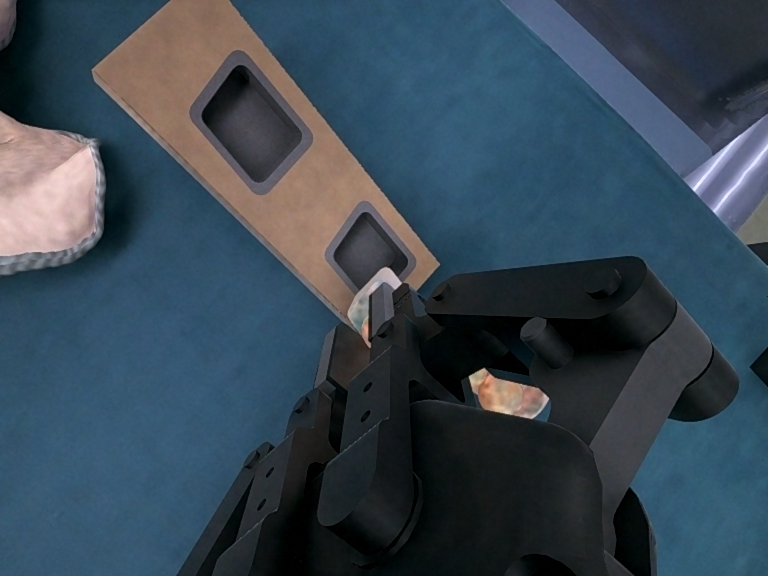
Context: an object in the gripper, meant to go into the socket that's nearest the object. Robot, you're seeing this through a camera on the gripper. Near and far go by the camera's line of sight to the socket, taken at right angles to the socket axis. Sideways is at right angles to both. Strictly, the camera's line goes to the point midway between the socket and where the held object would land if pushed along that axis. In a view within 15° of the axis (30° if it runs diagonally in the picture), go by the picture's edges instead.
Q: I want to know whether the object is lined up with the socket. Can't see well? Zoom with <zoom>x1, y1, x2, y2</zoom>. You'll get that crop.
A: <zoom>230, 160, 480, 410</zoom>
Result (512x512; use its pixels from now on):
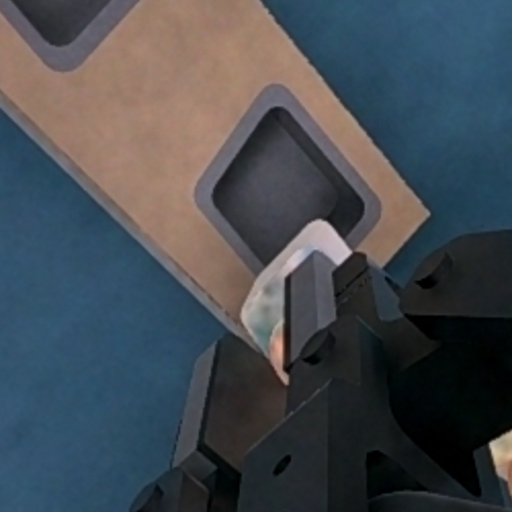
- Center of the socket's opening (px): [286, 202]
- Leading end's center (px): [325, 301]
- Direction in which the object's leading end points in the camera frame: [0.09, -0.28, 0.95]
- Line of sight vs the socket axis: 29°
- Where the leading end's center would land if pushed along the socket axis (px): [303, 289]
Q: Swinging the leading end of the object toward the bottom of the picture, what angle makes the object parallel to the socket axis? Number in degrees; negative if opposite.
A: 17
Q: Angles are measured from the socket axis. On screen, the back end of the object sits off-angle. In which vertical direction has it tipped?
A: Down
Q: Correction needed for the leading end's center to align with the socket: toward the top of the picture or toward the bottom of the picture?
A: Up
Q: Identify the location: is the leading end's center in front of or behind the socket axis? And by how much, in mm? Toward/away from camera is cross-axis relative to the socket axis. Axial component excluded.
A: Behind, 13 mm
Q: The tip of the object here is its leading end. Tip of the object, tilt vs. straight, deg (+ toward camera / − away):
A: -28°
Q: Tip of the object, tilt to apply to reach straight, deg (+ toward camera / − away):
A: 28°
